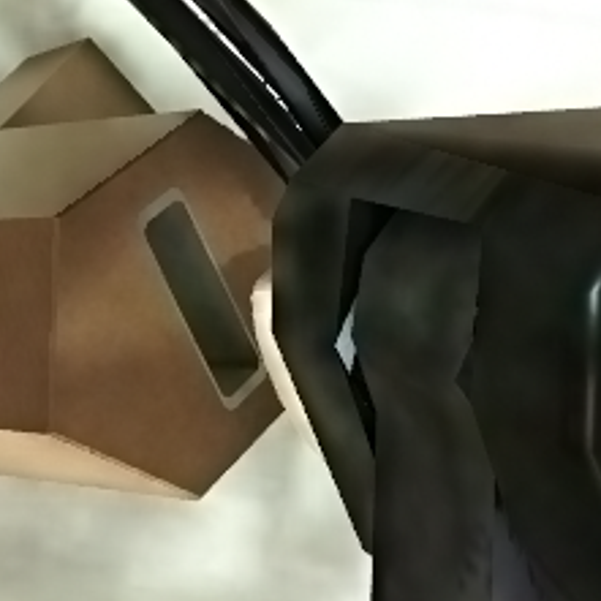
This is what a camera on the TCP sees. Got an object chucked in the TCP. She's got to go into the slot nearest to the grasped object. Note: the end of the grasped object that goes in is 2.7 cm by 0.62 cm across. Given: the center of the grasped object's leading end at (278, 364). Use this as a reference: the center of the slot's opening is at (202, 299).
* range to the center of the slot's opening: 21.0 cm
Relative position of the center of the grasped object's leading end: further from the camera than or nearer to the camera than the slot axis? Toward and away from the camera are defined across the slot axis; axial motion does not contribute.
further
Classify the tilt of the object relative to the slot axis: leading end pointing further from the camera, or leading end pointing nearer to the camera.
nearer
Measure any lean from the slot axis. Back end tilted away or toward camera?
away
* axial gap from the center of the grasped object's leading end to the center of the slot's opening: 12.2 mm
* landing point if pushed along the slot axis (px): (218, 361)
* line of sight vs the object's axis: 49 deg
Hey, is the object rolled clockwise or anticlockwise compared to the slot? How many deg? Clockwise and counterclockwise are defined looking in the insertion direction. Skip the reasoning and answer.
4 deg clockwise
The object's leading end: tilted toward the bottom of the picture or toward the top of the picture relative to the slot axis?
down
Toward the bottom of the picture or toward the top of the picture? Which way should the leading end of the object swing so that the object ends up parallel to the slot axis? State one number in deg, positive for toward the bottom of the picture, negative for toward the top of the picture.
-6
